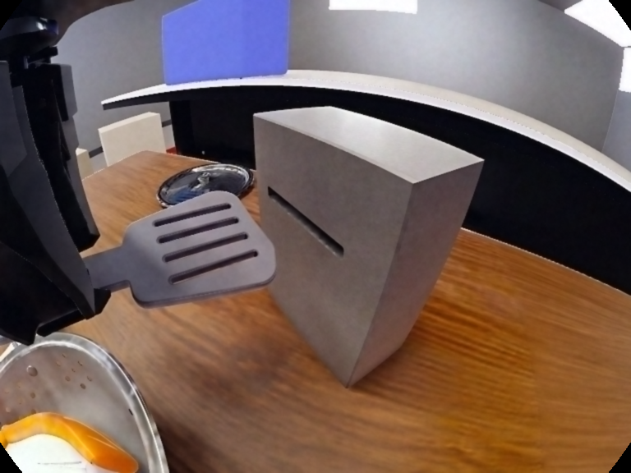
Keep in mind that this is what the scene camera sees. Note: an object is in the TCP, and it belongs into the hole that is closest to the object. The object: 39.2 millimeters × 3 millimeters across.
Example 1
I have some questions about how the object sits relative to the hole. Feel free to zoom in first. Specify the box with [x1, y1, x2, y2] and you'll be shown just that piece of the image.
[90, 60, 440, 410]
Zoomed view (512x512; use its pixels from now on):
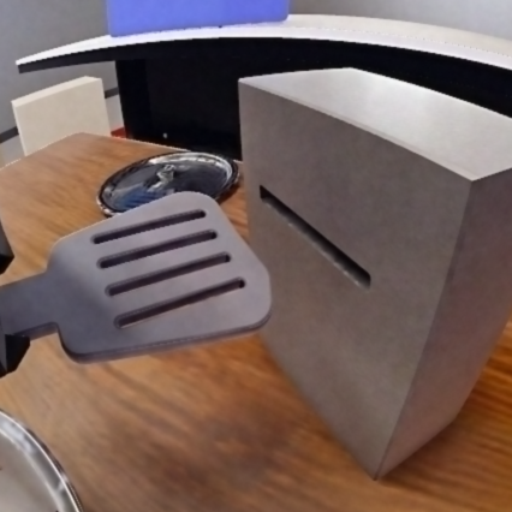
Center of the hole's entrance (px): (305, 230)
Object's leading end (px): (247, 243)
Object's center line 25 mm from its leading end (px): (129, 276)
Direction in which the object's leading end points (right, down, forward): [0.79, -0.26, 0.55]
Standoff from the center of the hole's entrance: 11 mm
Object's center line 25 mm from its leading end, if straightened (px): (131, 285)
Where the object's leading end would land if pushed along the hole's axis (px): (291, 227)
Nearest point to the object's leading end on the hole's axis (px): (258, 246)
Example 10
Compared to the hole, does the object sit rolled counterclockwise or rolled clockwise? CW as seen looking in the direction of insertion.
Clockwise
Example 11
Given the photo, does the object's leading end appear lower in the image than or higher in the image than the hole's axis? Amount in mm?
1 mm higher
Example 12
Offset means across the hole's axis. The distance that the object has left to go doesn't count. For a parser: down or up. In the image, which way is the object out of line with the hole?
up
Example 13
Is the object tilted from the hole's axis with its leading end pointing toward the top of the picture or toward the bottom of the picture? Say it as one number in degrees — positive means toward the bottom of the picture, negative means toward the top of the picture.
4
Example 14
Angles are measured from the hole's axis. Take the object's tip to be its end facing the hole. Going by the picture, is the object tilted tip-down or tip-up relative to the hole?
tip-down
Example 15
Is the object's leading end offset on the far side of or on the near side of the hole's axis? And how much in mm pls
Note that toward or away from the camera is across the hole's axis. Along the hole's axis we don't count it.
6 mm to the far side
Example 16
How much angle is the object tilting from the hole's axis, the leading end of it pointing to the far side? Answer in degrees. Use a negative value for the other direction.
4
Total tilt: 6°
